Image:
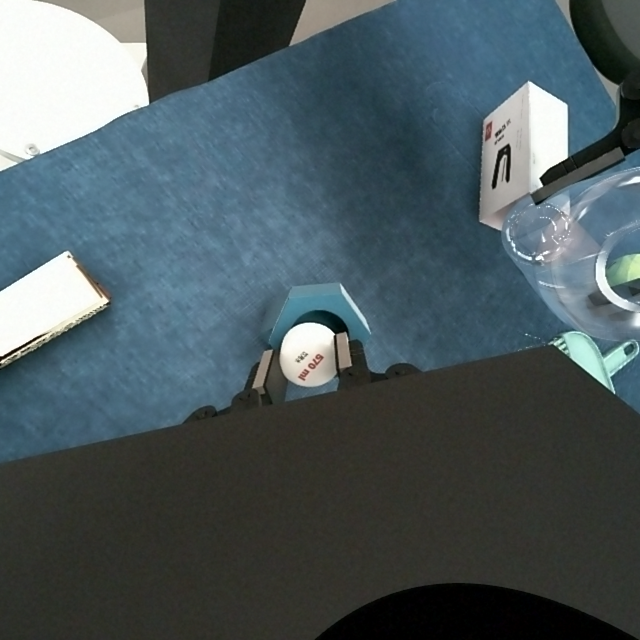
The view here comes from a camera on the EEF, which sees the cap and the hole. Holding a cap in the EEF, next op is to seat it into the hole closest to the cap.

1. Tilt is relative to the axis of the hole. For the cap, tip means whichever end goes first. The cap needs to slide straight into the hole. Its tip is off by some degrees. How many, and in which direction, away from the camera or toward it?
8 degrees, toward the camera.
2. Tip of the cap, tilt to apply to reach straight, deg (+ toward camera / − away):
-8°
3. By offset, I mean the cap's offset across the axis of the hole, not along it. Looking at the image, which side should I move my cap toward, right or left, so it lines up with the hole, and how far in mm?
Right, 5 mm
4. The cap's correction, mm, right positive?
5 mm
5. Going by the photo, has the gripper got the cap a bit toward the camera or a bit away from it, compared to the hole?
A bit away from the camera, 4 mm.
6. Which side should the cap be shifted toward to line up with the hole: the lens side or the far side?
the lens side
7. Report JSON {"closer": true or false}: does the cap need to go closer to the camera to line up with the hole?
{"closer": true}
